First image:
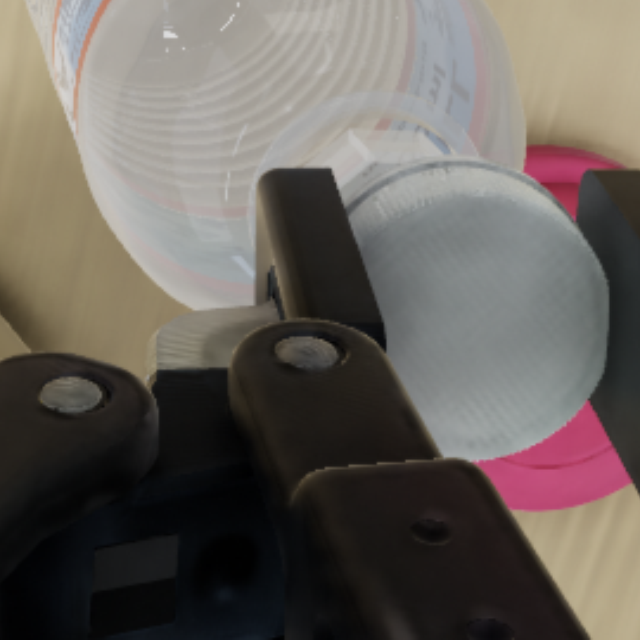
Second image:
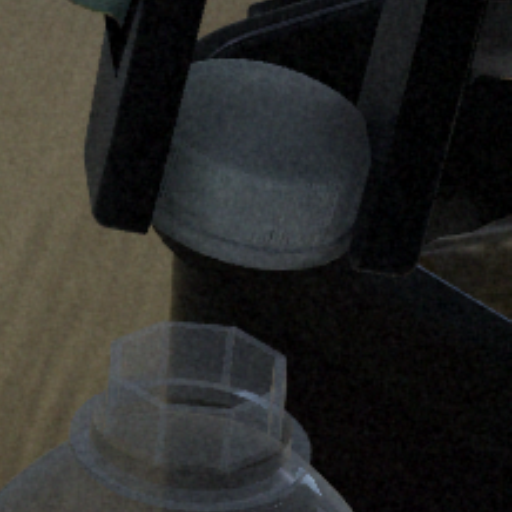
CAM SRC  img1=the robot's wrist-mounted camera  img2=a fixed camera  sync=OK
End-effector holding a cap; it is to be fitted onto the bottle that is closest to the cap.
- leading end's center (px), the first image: [447, 289]
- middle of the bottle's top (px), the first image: [394, 239]
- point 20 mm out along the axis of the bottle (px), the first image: [448, 307]
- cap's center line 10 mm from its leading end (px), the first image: [466, 322]
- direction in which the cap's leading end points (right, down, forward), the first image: [0.03, -0.19, 0.98]
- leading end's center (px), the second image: [242, 202]
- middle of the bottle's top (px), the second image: [198, 366]
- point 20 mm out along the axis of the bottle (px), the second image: [213, 226]
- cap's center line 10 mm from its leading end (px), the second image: [262, 133]
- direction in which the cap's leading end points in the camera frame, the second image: [-0.20, 0.81, 0.55]
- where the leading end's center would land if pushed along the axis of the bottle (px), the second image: [221, 387]
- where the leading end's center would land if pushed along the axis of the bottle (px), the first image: [375, 202]
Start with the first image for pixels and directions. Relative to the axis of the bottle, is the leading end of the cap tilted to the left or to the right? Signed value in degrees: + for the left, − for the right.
-8.0
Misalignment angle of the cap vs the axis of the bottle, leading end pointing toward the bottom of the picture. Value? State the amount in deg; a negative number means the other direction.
4.7
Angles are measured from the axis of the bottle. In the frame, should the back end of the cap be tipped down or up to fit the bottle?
down
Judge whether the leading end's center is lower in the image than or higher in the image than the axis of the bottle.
higher
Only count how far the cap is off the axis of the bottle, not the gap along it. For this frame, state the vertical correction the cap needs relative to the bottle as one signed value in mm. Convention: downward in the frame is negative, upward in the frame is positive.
-4.9 mm
